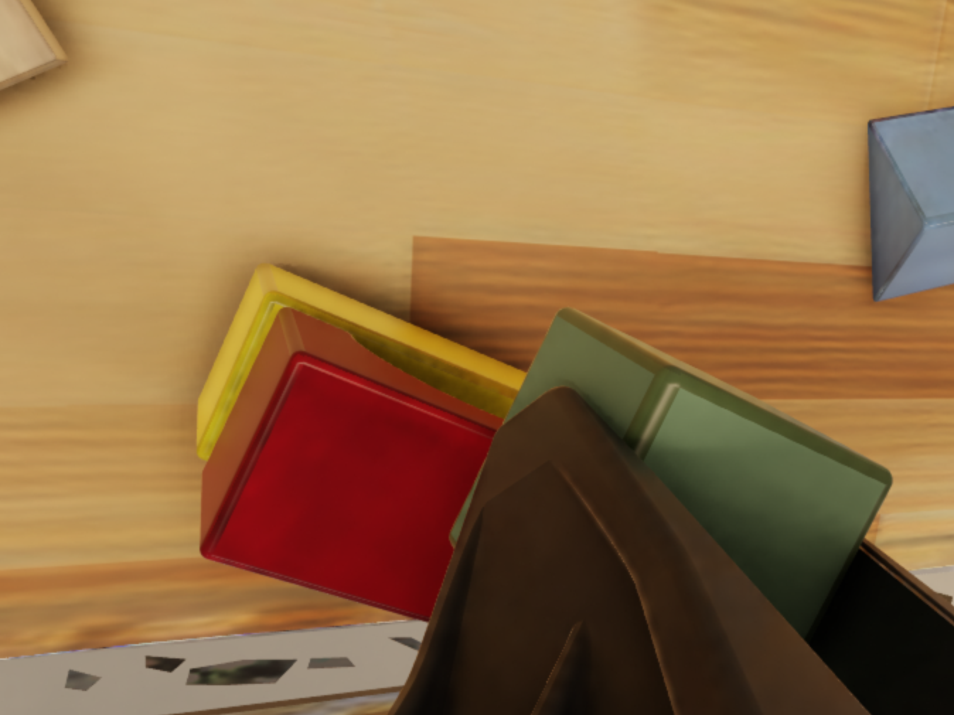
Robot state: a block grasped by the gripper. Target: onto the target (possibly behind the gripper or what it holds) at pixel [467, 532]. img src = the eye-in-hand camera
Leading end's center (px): (607, 464)
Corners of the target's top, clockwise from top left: (296, 348), (689, 509), (601, 675), (195, 560)
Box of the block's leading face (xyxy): [441, 299, 757, 605]
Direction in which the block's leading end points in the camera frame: [-0.43, -0.30, 0.85]
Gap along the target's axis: 23 mm
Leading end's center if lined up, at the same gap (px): (511, 608)
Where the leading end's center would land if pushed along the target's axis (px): (549, 408)

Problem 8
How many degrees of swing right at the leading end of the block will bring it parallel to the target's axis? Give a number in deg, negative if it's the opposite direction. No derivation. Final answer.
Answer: 1.4

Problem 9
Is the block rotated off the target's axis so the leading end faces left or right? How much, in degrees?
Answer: 1.4 deg left

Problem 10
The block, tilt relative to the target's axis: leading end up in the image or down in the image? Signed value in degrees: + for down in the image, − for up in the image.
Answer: 0.2

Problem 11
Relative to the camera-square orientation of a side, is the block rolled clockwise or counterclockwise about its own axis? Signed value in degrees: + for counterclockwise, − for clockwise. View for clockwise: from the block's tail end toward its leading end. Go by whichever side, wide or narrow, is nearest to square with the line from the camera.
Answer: 16.9

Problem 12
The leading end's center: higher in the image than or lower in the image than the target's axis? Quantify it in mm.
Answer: 16 mm higher

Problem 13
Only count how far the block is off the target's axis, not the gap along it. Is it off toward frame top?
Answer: Yes
